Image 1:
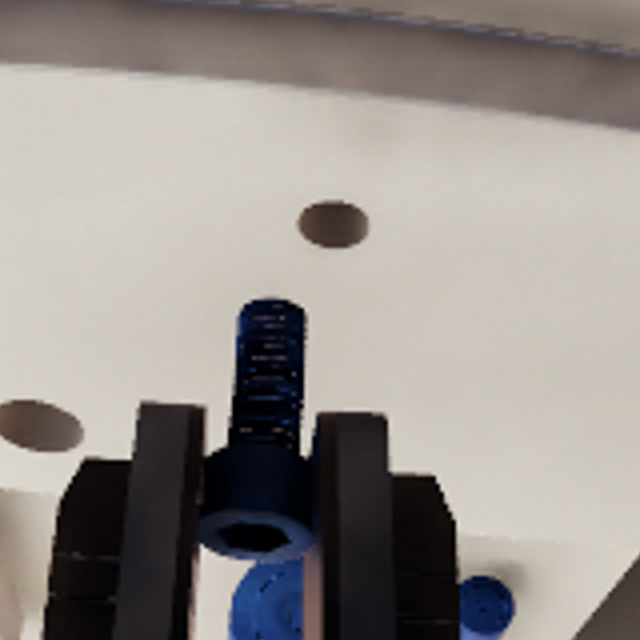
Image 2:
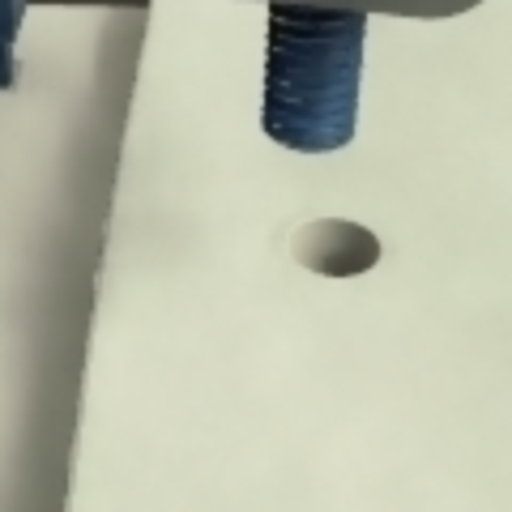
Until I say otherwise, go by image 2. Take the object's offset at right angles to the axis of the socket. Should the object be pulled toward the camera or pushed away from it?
pushed
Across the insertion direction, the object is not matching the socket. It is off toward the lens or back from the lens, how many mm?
Toward the lens, 7 mm.
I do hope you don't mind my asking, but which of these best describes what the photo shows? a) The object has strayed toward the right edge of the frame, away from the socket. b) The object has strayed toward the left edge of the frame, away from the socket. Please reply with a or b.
b
